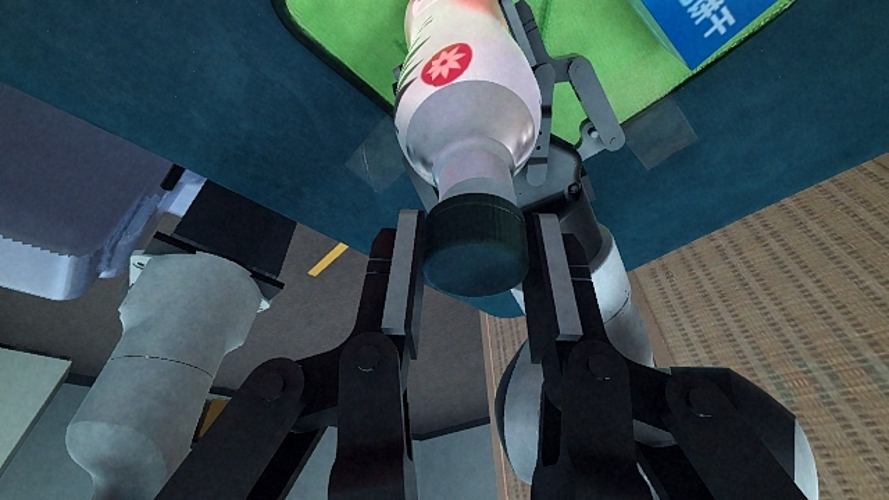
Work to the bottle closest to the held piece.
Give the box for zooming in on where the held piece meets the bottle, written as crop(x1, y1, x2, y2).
crop(390, 100, 580, 290)
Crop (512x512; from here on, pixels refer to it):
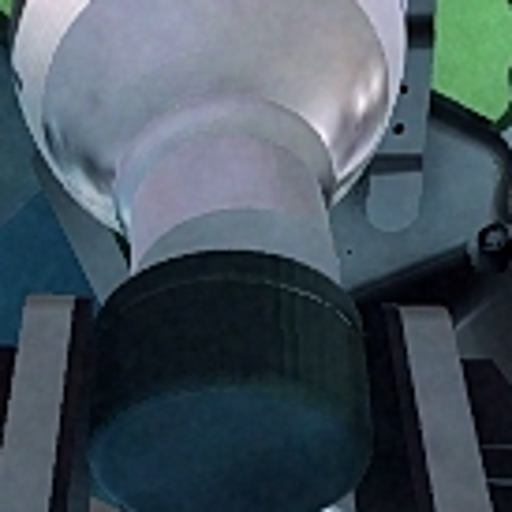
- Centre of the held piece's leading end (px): (225, 342)
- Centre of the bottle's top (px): (235, 291)
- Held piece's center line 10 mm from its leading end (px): (227, 411)
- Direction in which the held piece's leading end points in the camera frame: [0.03, -0.81, 0.58]
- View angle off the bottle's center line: 44 degrees
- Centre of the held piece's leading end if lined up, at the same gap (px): (243, 361)
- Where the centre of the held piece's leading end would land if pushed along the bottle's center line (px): (218, 272)
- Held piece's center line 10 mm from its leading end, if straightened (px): (232, 408)
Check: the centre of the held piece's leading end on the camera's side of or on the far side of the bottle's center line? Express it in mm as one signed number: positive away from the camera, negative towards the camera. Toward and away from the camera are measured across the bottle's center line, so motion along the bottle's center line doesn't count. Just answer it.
-3.8
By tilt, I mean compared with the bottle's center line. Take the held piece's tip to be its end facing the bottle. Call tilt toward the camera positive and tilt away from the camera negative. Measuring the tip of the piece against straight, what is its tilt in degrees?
+3°
